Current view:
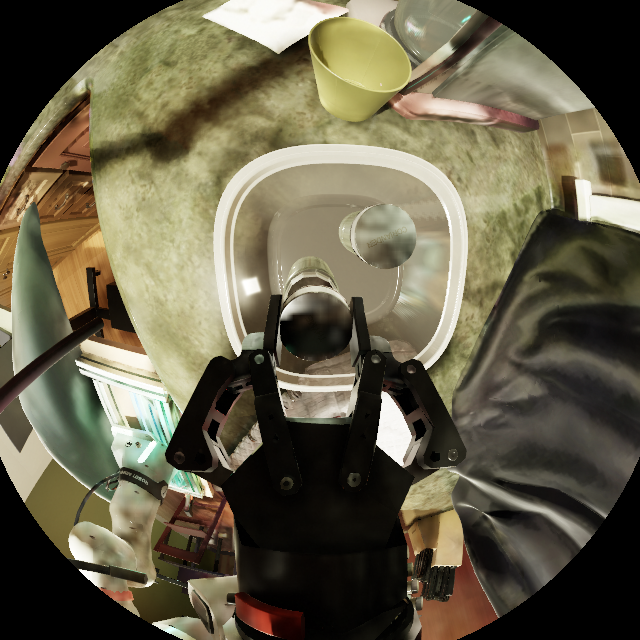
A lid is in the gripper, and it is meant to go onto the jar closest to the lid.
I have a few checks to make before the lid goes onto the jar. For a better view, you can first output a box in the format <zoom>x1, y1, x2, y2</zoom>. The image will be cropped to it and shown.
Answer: <zoom>250, 250, 370, 370</zoom>
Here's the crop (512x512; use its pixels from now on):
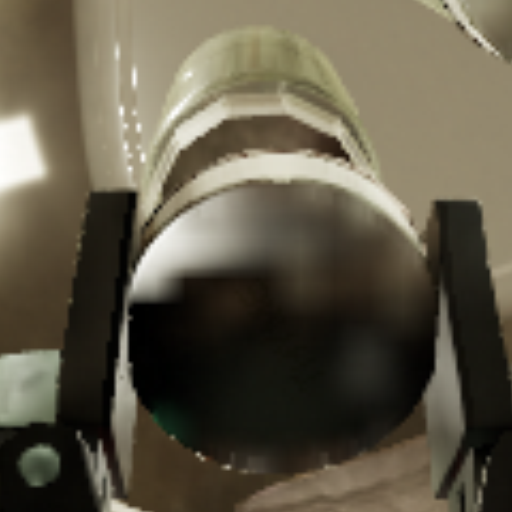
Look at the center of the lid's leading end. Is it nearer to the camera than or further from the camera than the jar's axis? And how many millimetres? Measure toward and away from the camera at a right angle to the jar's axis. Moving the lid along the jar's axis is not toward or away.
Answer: further, 6.6 mm
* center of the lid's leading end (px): (279, 298)
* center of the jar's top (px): (263, 220)
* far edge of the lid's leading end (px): (290, 434)
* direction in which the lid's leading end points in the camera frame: [-0.04, -0.35, 0.93]
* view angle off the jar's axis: 18 deg
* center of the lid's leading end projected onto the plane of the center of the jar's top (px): (275, 258)
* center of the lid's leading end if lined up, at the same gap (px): (266, 256)
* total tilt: 2 deg
